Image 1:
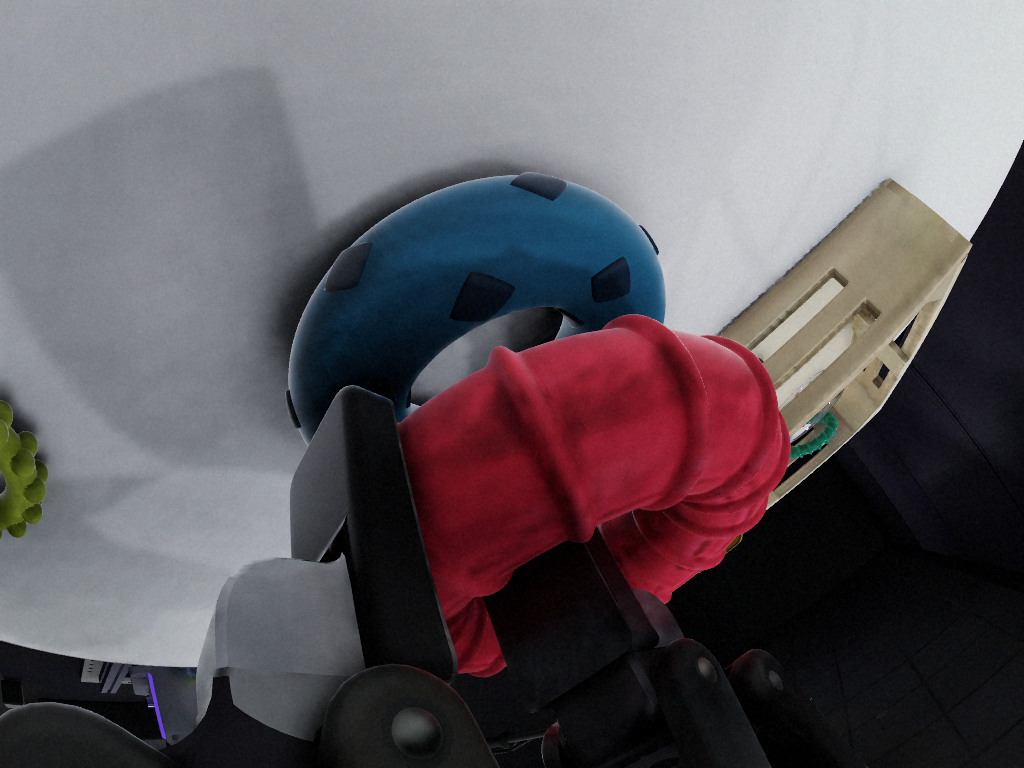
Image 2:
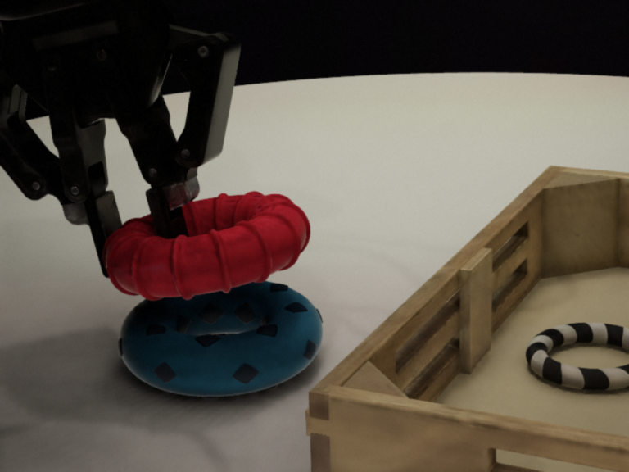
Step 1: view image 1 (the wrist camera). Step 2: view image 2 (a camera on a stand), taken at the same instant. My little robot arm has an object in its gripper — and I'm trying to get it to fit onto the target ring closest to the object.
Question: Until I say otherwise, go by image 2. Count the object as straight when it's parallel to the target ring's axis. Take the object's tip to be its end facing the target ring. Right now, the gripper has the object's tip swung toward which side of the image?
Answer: Right
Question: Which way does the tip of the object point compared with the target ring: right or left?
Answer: Right
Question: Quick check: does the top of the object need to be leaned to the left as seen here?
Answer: No.
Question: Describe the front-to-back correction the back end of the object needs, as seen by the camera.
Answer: Leaning toward the camera
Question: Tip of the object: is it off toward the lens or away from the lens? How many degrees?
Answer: Toward the lens, 5°
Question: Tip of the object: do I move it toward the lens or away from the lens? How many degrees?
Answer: Away from the lens, 5°
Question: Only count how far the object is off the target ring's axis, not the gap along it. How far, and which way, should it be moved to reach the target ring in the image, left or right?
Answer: 2.3 mm right
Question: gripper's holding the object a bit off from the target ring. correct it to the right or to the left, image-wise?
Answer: to the right
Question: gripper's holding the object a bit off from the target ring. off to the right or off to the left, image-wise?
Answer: to the left
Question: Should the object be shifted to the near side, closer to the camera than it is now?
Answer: No
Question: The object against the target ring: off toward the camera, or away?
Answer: toward the camera
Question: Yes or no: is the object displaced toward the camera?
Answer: Yes
